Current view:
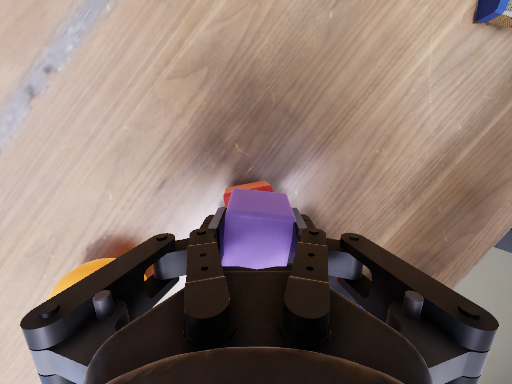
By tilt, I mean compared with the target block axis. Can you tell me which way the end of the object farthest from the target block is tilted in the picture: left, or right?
Left

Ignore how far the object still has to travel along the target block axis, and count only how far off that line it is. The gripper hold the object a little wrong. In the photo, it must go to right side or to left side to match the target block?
Left side

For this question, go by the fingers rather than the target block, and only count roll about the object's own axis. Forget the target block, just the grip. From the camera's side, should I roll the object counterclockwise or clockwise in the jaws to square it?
counterclockwise

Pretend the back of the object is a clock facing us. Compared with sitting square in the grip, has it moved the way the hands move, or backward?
It has moved the way the hands move, 7.3°.

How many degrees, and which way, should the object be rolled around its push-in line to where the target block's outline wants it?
17.2° counterclockwise.

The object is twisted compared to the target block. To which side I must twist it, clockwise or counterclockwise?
Counterclockwise

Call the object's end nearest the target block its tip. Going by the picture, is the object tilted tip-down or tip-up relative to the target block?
tip-up

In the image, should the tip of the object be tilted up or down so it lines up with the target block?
down

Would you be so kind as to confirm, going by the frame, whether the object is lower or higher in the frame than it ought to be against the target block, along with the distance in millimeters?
Higher, 2 mm

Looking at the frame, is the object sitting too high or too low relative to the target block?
Too high

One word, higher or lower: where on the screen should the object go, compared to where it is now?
lower
